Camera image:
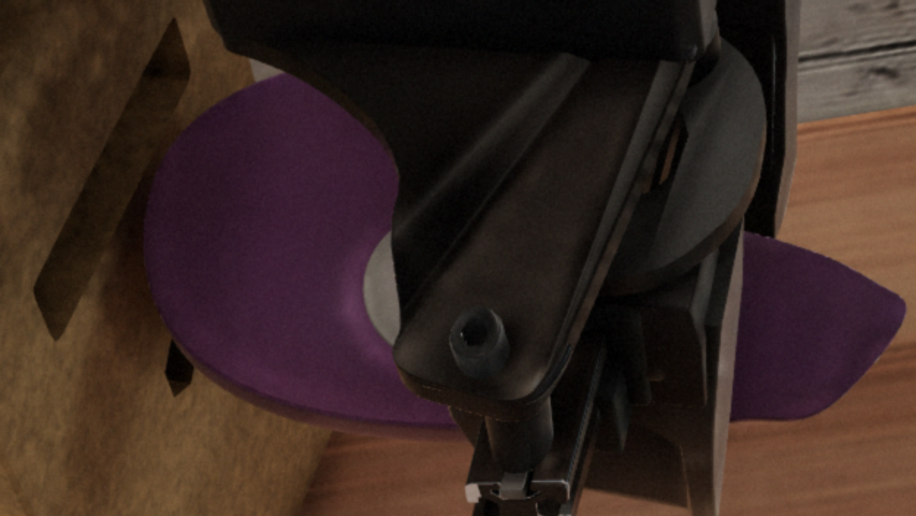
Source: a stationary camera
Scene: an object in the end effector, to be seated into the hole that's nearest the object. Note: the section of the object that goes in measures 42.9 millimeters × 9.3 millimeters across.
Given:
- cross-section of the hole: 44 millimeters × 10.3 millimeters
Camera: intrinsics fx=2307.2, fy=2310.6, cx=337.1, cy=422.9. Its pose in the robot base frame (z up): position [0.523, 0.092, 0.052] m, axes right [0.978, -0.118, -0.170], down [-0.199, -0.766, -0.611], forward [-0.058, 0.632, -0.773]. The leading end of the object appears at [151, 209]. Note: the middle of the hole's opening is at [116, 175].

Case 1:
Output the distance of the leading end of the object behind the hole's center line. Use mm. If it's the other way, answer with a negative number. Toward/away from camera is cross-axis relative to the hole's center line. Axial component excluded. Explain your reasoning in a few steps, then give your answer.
Leading end at [151, 209], hole at [116, 175]
Gap along the axis ≈ 2.1 mm
Pushed straight in, it lands at [136, 207]
Its miss has a component of 23.3 px away from the viewer
Scale that way ≈ 3.63 px/mm
Offset = 23.3 / 3.63 = 6.4 mm
=> 6.4
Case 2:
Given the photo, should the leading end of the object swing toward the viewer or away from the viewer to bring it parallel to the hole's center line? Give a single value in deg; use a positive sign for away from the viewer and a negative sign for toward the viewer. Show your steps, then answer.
If it were straight, the object would be seen about 66° from end-on
It's seen about 76° from end-on
Its tail end leans 76 - 66 = 10° away from the viewer, so its leading end points toward the viewer
=> 10
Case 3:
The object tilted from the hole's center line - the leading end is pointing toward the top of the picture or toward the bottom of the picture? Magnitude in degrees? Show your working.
Leading end at [151, 209]
50 mm back along its center line: [568, 285]
If it were straight, that would be at [559, 264]
The difference has a component of 19.9 px toward the bottom of the picture
At about 8.87 px/mm, that's 19.9 / 8.87 = 2.2 mm
Its tail end leans asin(2.2 / 50) = 3° that way, so its leading end points toward the top of the picture
=> up, 3°
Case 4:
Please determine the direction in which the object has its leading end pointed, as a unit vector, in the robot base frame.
[-0.92, 0.35, 0.17]
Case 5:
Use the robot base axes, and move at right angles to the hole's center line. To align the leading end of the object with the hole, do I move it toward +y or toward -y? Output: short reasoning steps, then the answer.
Move toward the bottom of the picture ≈ -3.4 mm, along [-0.33, -0.69, -0.65]
Move away from the viewer ≈ -6.4 mm, along [0.28, 0.58, -0.76]
y: -3.4 × -0.69 + -6.4 × 0.58 = -1.4 mm
=> -y
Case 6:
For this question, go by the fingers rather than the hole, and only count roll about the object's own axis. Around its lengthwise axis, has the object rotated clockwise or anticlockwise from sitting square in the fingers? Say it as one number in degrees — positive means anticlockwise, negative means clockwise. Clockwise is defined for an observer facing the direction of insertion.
17
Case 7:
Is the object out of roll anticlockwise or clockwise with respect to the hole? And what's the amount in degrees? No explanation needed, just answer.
anticlockwise, 22°
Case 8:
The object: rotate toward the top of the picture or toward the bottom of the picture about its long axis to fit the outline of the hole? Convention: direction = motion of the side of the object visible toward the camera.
up
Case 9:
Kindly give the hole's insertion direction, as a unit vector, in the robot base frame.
[-0.90, 0.43, 0.00]
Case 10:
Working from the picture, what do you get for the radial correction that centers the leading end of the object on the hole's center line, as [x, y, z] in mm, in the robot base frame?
[-0.7, -1.4, 7.1]
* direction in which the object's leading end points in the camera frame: [-0.97, -0.19, 0.14]
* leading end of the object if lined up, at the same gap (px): [132, 177]
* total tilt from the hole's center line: 11°
